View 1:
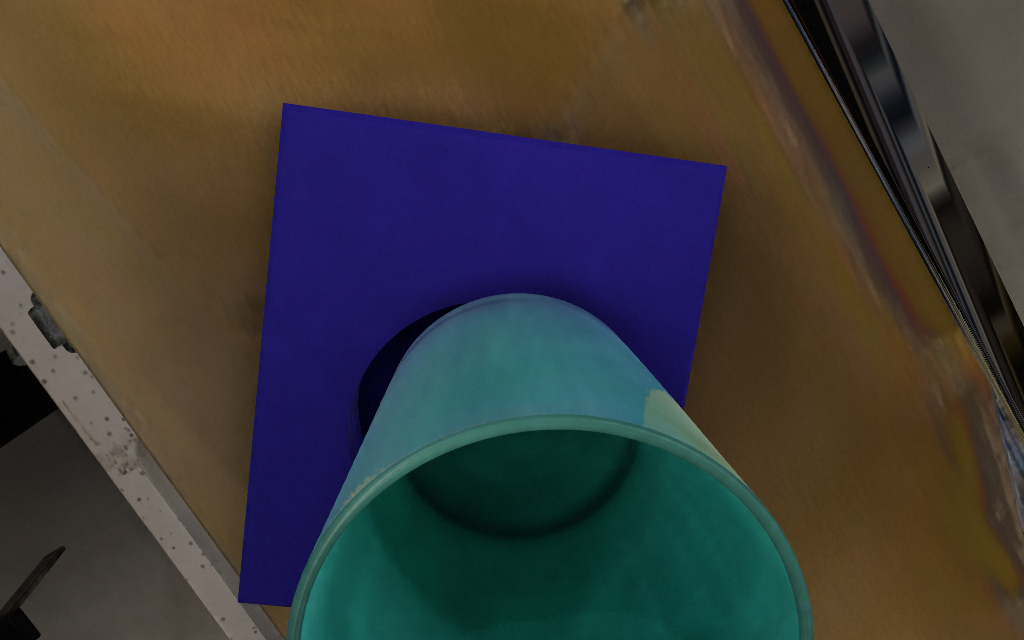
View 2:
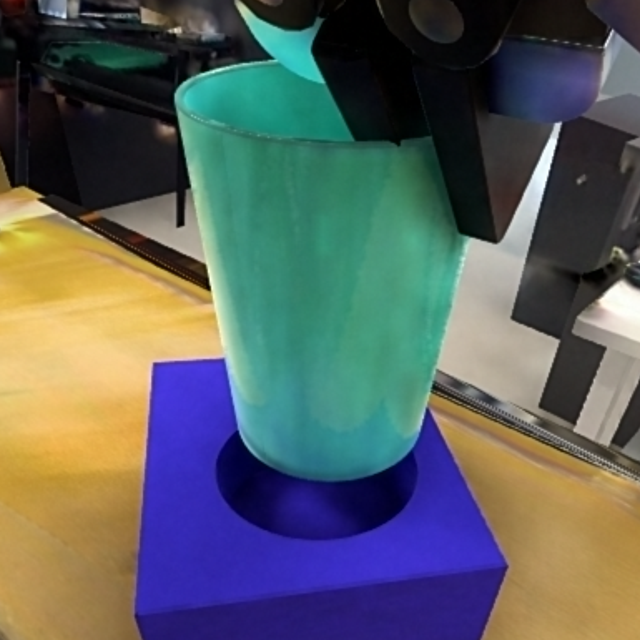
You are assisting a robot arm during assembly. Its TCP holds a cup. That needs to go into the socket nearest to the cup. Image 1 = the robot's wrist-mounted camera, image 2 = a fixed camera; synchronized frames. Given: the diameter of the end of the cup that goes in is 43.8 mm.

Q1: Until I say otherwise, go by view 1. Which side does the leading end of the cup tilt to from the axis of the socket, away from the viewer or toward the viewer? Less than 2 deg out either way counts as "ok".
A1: ok
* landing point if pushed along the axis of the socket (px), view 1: [513, 404]
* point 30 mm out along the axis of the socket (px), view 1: [496, 504]
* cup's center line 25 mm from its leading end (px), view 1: [526, 479]
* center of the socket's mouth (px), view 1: [487, 435]
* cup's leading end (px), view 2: [329, 420]
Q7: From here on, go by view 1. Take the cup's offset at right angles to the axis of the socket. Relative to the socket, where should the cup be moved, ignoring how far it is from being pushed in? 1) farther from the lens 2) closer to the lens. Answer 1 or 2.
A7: 1
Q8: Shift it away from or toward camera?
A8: Away
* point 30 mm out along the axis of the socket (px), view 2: [320, 351]
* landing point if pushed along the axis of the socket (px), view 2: [328, 446]
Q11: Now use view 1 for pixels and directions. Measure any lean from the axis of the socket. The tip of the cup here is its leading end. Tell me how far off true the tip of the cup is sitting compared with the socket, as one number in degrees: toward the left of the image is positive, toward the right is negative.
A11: -2°
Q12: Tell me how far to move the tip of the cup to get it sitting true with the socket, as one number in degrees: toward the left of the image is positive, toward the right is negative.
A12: 2°
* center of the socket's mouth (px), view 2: [317, 464]
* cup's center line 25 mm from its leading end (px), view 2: [331, 324]
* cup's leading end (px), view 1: [517, 418]
